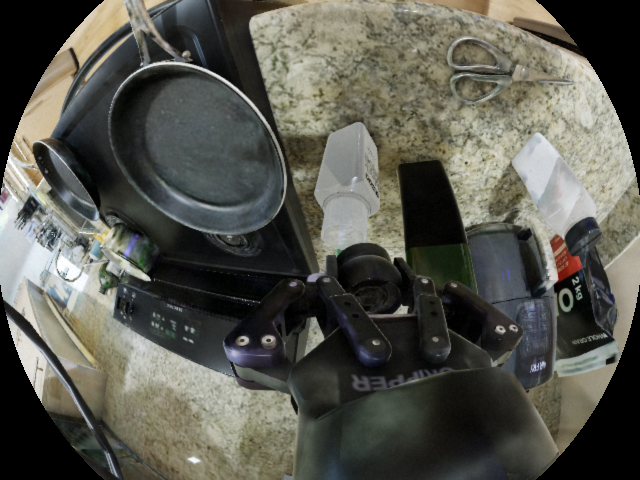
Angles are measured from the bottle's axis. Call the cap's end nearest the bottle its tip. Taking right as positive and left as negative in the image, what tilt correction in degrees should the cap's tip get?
9°
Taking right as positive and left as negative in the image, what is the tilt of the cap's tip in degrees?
-9°
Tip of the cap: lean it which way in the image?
Right
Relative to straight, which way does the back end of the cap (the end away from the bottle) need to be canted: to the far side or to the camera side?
Far side
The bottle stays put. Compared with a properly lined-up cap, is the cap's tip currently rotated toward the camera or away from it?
The tip is rotated 23° away from the camera.
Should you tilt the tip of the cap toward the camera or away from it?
toward
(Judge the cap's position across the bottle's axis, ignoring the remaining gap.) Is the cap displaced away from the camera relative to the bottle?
No
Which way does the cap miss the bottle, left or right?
right
